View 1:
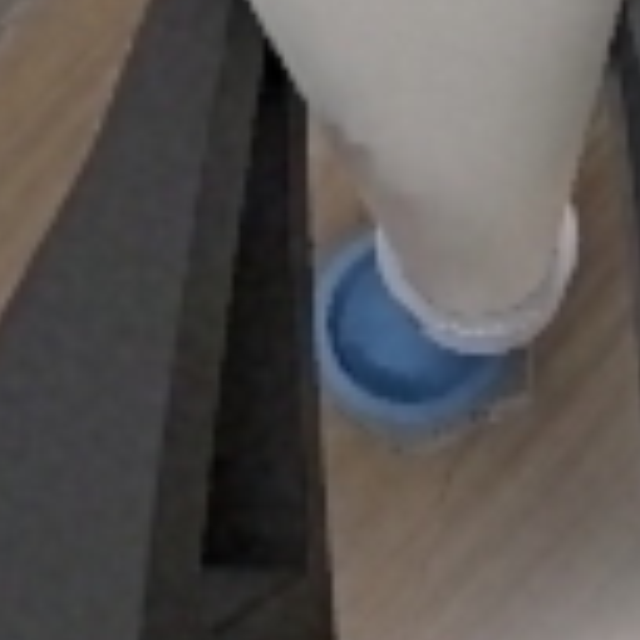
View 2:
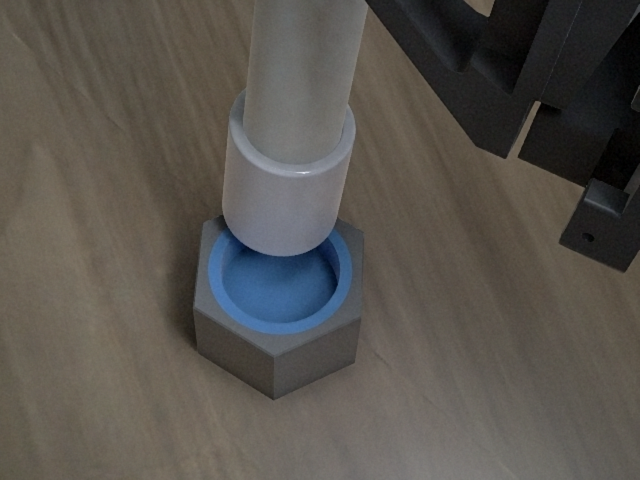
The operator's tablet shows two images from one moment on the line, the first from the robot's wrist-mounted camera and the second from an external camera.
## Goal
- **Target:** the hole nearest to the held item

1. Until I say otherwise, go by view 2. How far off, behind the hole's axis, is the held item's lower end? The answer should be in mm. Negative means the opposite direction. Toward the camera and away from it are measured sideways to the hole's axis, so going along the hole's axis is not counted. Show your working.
View 2: leading end at (279, 208), hole at (280, 268)
View 1: leading end at (481, 273), hole at (409, 321)
Let g be the gap along the axis, d the offset away from view 2's camera, and s the offset to the right in view 2
s ≈ -0.5 mm
In view 2 it looks 17.2 mm out along the axis: 0.46 g + 0.89 d = 17.2
In view 1 it looks -16.8 mm across the axis (down is positive): -0.95 d + 0.32 s = -16.8
Solving: g = 3.5 mm, d = 17.5 mm
Final answer: 17.5

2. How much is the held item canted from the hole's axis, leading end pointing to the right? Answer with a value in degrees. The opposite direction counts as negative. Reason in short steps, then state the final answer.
Leading end at (279, 208)
50 mm back along its center line: (295, 104)
If it were straight, that would be at (281, 111)
The difference has a component of 14.5 px to the right
At about 3.92 px/mm, that's 14.5 / 3.92 = 3.7 mm
Its tail end leans asin(3.7 / 50) = 4° that way, so its leading end points to the left
Final answer: -4

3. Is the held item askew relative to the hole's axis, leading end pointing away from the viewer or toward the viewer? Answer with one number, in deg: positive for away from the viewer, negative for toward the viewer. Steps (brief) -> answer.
If it were straight, the held item would be seen about 30° from end-on
It's seen about 33° from end-on
Its tail end leans 33 - 30 = 3° away from the viewer, so its leading end points toward the viewer
Final answer: -3
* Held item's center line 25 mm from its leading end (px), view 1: (478, 253)
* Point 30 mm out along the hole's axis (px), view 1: (382, 297)
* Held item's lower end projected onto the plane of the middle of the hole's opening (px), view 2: (279, 214)
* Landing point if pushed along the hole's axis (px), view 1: (483, 276)
